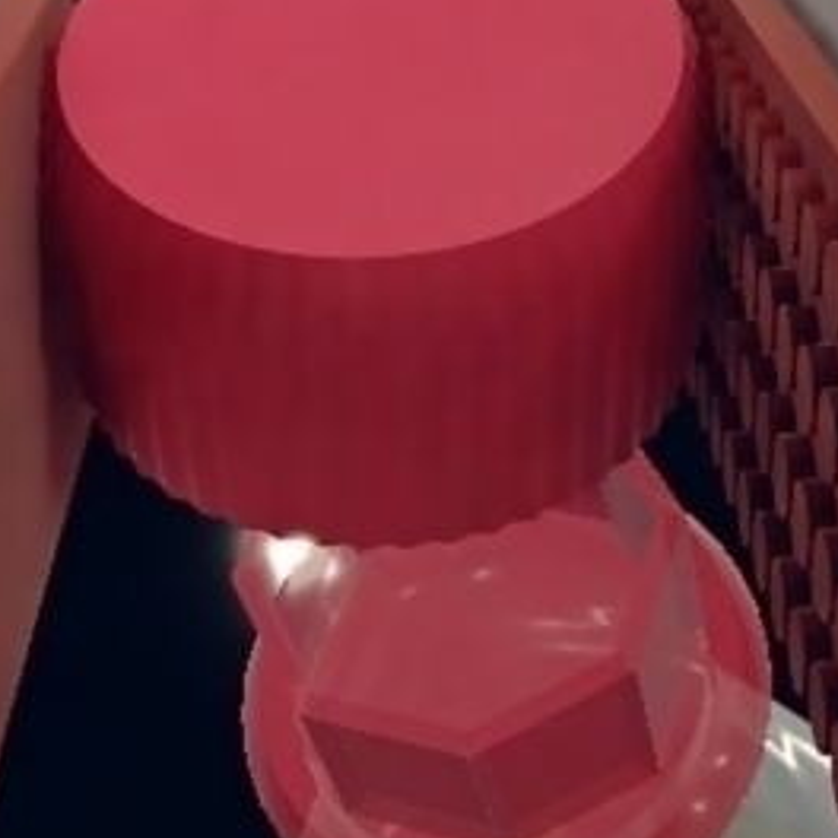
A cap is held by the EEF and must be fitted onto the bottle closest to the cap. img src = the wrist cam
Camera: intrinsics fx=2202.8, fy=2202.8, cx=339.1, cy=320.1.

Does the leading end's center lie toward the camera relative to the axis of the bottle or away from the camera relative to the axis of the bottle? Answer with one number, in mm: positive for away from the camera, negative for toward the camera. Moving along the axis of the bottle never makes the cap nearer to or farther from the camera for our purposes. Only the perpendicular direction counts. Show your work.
Leading end at x=383, y=304, bottle at x=454, y=546
Gap along the axis ≈ 19.0 mm
Pushed straight on, it lands at x=451, y=510
Its miss has a component of 35.0 px away from the camera
Scale that way ≈ 15.4 px/mm
Offset = 35.0 / 15.4 = 2.3 mm
So: 2.3
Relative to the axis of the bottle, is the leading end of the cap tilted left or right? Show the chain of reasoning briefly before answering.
Leading end at x=383, y=304
10 mm back along its center line: x=374, y=147
If it were straight, that would be at x=338, y=171
The difference has a component of 41.4 px right
At about 22.21 px/mm, that's 41.4 / 22.21 = 1.9 mm
Its back end leans asin(1.9 / 10) = 11° that way, so its leading end points left
So: Left
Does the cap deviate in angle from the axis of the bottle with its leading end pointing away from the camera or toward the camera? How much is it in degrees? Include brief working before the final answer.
If it were straight, the cap would be seen about 39° from end-on
It's seen about 45° from end-on
Its back end leans 45 - 39 = 6° away from the camera, so its leading end points toward the camera
So: 6 degrees toward
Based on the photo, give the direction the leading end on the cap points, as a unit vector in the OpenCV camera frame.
[0.05, 0.70, 0.71]
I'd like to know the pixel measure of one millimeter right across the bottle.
18.4
